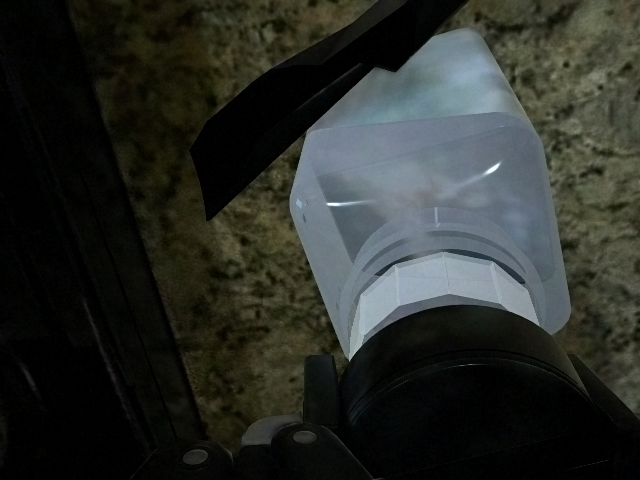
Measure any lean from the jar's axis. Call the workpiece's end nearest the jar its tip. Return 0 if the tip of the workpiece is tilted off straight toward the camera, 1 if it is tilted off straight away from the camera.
1
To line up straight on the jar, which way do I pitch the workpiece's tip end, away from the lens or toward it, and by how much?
Toward the lens, 4°
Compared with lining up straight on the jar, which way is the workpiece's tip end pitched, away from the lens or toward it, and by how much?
Away from the lens, 4°
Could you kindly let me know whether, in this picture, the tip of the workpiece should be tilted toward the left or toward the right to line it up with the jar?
The tip should be tilted toward the right.
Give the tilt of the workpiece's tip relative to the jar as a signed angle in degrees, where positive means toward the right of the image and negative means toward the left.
-4°
